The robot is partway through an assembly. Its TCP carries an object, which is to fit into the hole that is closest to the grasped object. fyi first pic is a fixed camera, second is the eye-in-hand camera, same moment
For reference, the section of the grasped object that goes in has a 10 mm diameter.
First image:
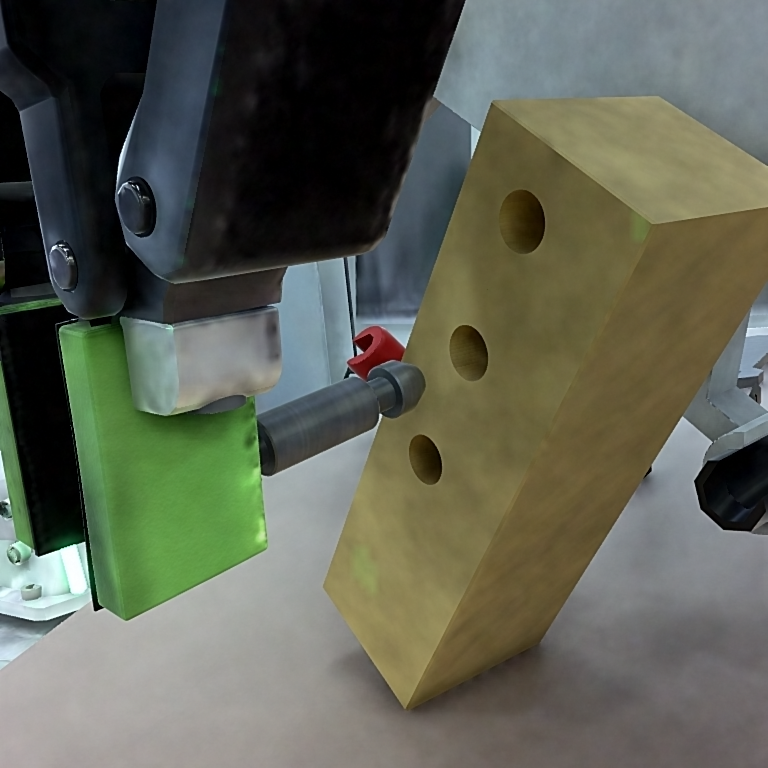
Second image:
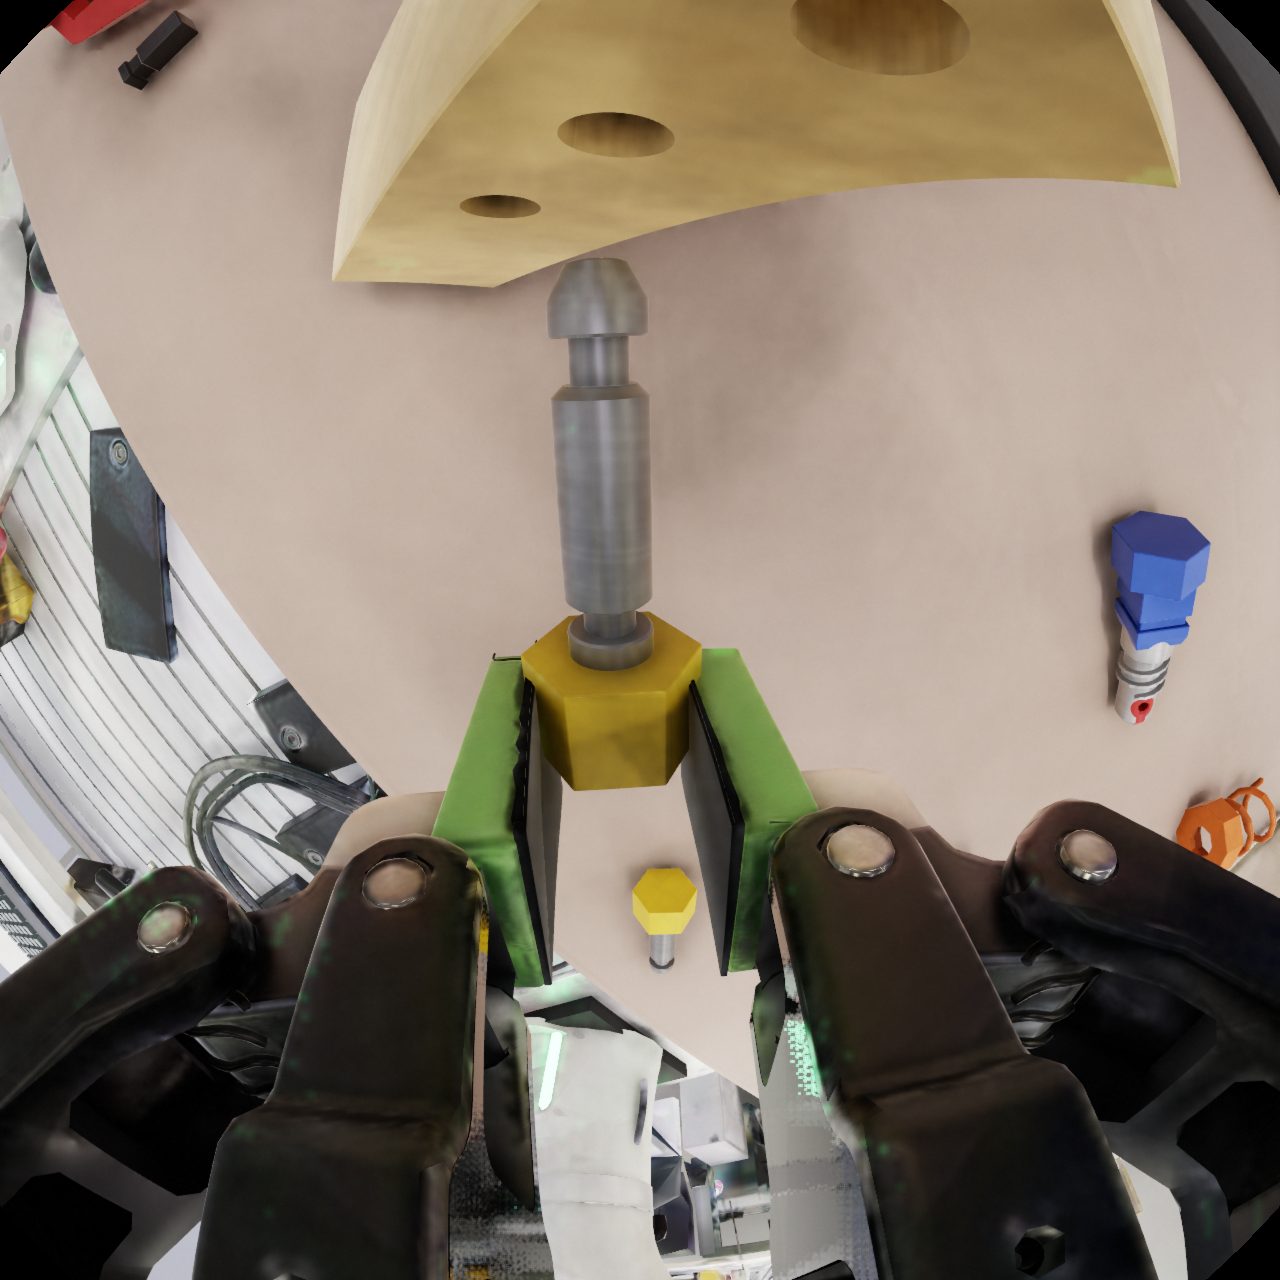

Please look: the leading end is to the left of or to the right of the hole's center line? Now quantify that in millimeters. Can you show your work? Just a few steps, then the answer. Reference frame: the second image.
Leading end at [595, 261], hole at [615, 136]
Gap along the axis ≈ 12.9 mm
Pushed straight in, it lands at [607, 146]
Its miss has a component of 7.2 px to the left
Scale that way ≈ 10.43 px/mm
Offset = 7.2 / 10.43 = 0.7 mm
Answer: Left, 0.7 mm
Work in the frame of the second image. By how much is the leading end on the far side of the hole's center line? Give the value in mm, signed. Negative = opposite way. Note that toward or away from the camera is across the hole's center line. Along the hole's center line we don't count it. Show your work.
The second image: leading end at [595, 261], hole at [615, 136]
The first image: leading end at [414, 379], hole at [468, 353]
Let g be the gap along the axis, d the offset away from the second image's camera, and s the offset to the right in the second image
s ≈ -0.7 mm
In the second image it looks 12.9 mm out along the axis: 0.91 g + 0.43 d = 12.9
In the first image it looks 2.5 mm across the axis (down is positive): 0.95 d + 0.31 s = 2.5
Solving: g = 12.8 mm, d = 2.9 mm
Answer: 2.9
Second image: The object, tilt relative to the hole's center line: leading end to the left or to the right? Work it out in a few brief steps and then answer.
Leading end at [595, 261]
50 mm back along its center line: [614, 696]
If it were straight, that would be at [568, 718]
The difference has a component of 46.0 px to the right
At about 8.25 px/mm, that's 46.0 / 8.25 = 5.6 mm
Its tail end leans asin(5.6 / 50) = 6° that way, so its leading end points to the left
Answer: Left
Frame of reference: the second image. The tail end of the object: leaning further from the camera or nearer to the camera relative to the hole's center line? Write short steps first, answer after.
Leading end at [595, 261]
50 mm back along its center line: [614, 696]
If it were straight, that would be at [568, 718]
The difference has a component of 19.5 px further from the camera
At about 4.17 px/mm, that's 19.5 / 4.17 = 4.7 mm
Its tail end leans asin(4.7 / 50) = 5° that way, so its leading end points nearer to the camera
Answer: Further
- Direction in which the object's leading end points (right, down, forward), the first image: [0.72, -0.30, 0.63]
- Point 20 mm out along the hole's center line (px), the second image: [597, 327]
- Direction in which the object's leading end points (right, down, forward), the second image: [-0.02, -0.87, -0.49]
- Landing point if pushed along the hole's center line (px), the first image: [466, 366]
